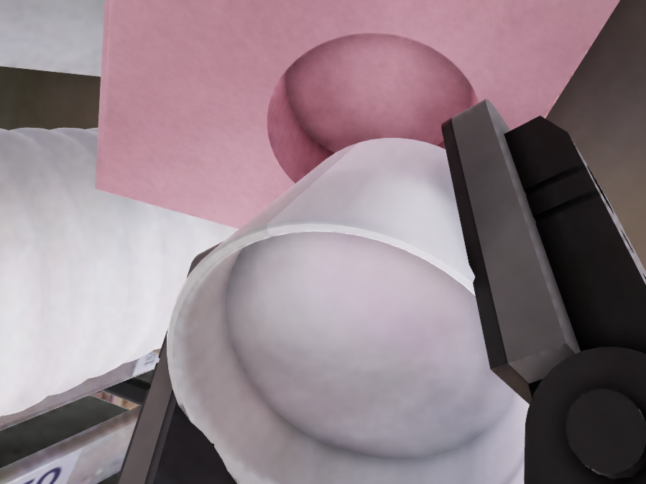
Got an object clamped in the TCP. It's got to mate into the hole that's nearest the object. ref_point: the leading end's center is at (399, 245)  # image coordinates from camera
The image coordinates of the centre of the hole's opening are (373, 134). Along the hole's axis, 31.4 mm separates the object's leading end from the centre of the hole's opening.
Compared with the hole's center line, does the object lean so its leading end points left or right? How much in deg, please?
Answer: right, 11 degrees

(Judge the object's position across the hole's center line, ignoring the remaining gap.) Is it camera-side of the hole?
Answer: No.

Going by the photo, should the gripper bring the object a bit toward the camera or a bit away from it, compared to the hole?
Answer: A bit toward the camera, 2 mm.

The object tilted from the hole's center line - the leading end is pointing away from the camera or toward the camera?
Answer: away

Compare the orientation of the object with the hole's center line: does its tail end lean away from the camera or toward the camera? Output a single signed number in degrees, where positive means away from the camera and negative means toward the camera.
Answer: -16

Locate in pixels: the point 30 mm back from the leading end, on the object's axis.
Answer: (355, 366)

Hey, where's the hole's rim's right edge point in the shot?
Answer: (482, 139)

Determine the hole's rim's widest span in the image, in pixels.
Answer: 216 px

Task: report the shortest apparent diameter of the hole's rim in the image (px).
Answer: 181 px

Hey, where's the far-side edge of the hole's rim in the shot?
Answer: (371, 214)

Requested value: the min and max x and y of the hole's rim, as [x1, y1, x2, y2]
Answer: [267, 33, 481, 214]

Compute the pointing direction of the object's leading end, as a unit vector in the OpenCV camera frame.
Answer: [0.24, -0.30, 0.92]

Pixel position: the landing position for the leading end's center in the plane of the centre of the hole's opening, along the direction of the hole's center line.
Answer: (400, 142)

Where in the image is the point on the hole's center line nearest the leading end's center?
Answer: (364, 235)

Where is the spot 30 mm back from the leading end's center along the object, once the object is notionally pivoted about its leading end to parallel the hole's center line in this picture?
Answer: (398, 417)
